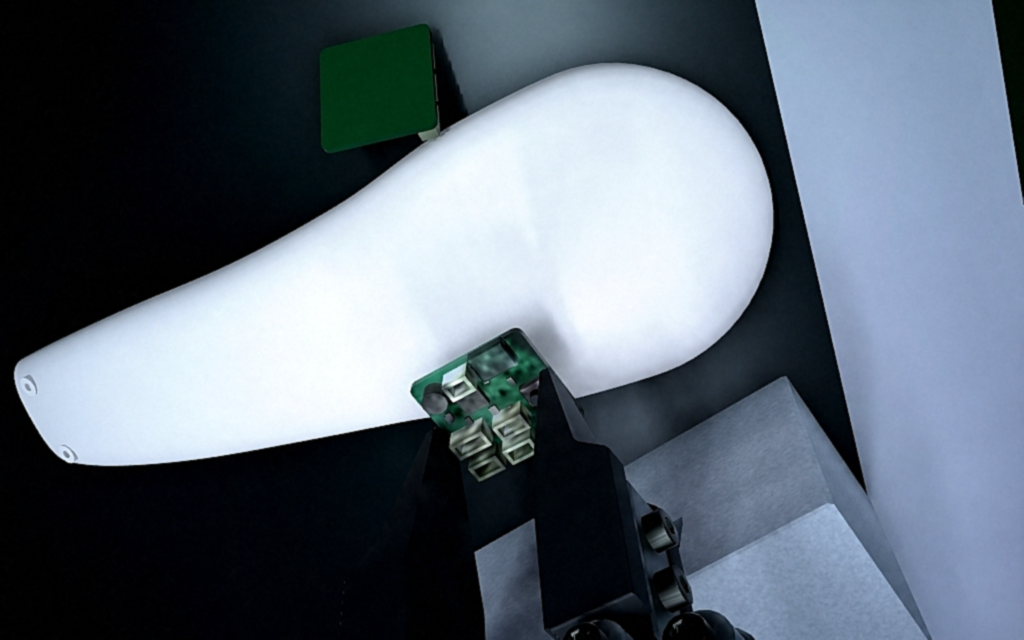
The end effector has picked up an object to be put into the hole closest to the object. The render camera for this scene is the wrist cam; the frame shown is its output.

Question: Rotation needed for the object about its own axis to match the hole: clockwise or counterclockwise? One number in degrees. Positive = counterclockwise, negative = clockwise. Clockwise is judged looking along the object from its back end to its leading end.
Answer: +3
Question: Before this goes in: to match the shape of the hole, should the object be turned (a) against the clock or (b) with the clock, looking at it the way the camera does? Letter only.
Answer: a
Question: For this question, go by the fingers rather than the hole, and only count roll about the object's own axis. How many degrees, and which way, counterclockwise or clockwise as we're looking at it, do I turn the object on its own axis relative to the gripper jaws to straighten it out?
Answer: 2 degrees counterclockwise
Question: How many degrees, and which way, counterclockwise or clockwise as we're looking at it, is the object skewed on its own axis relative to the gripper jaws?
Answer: 2 degrees clockwise
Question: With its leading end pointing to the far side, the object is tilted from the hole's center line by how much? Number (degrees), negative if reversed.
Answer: +12
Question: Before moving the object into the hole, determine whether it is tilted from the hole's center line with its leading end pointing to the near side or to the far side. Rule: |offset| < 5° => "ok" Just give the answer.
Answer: far side
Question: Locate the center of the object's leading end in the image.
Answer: [532, 451]
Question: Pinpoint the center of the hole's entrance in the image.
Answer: [620, 564]
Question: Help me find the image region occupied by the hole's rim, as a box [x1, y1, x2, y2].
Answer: [560, 518, 682, 608]
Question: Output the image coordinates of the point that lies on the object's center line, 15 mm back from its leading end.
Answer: [486, 395]
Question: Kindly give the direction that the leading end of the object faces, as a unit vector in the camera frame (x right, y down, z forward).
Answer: [0.55, 0.72, 0.42]
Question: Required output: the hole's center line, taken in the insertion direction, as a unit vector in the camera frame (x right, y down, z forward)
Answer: [0.58, 0.78, 0.22]
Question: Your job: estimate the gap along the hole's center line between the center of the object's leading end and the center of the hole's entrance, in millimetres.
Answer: 28.9
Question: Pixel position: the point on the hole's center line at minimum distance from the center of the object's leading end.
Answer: [532, 451]
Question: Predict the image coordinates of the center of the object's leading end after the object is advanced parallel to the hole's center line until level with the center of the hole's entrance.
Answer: [619, 564]
